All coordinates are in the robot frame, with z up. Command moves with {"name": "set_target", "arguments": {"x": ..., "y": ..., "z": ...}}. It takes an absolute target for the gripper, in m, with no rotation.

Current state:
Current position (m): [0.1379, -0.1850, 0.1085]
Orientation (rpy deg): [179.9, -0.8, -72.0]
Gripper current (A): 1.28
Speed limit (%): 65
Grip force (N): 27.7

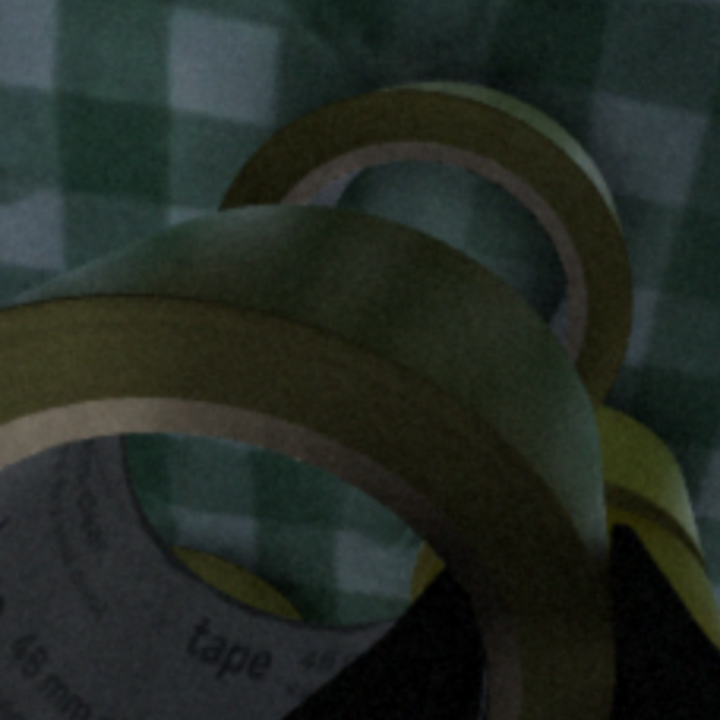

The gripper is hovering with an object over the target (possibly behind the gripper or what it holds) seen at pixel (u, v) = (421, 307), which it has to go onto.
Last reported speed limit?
65%
